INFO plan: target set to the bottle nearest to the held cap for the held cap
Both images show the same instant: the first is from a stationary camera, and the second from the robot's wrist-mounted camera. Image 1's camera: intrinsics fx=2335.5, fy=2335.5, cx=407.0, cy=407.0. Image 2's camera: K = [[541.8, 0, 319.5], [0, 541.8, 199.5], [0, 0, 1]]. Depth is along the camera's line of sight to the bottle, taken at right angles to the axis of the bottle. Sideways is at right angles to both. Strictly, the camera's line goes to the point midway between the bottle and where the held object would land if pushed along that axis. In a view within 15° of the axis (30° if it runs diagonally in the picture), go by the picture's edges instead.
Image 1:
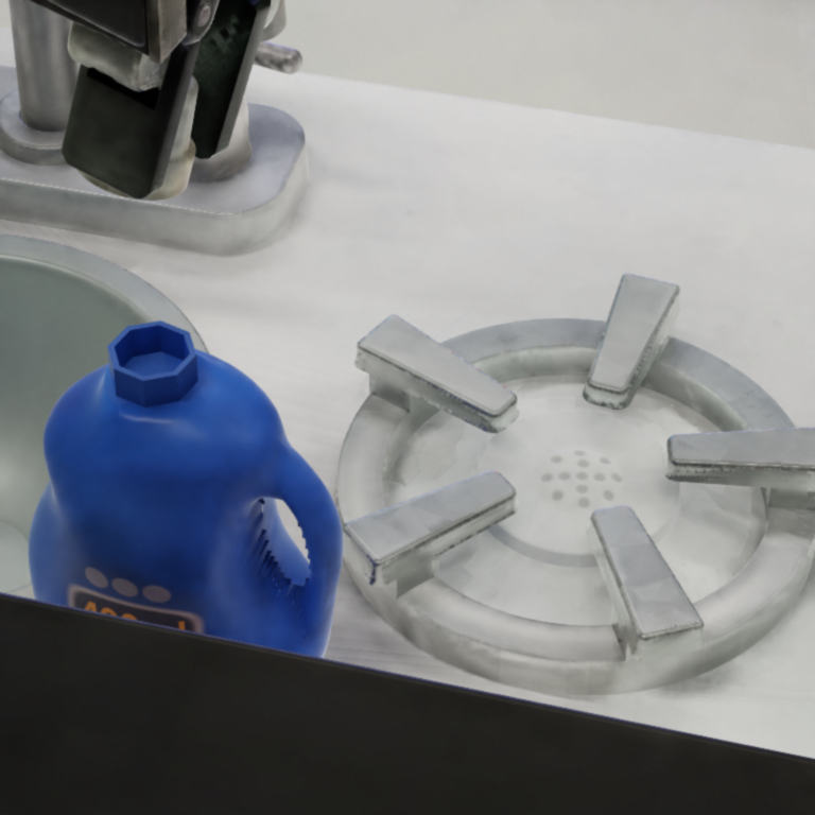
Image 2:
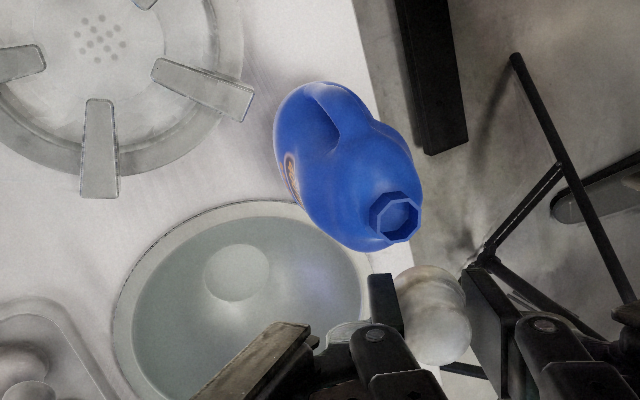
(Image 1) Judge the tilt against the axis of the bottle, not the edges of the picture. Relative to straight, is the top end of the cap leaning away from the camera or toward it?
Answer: It leans 9.8 degrees away from the camera.
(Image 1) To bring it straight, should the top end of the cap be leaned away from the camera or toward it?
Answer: Lean it 9.8 degrees toward the camera.
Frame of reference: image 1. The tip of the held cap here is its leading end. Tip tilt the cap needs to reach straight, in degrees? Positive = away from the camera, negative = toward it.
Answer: +9.8°
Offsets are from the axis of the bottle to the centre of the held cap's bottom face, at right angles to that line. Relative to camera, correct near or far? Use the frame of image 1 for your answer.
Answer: Near
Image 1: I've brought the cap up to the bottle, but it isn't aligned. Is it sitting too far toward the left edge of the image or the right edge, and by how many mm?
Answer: The left edge, 1 mm
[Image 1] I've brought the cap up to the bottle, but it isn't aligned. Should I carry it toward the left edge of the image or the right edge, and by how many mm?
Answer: The right edge, 1 mm
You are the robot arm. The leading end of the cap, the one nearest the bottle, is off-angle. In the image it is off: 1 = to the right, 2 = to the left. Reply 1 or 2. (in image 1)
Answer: 2
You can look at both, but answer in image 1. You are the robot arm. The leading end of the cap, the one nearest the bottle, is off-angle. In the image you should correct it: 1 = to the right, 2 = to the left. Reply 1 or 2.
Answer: 1
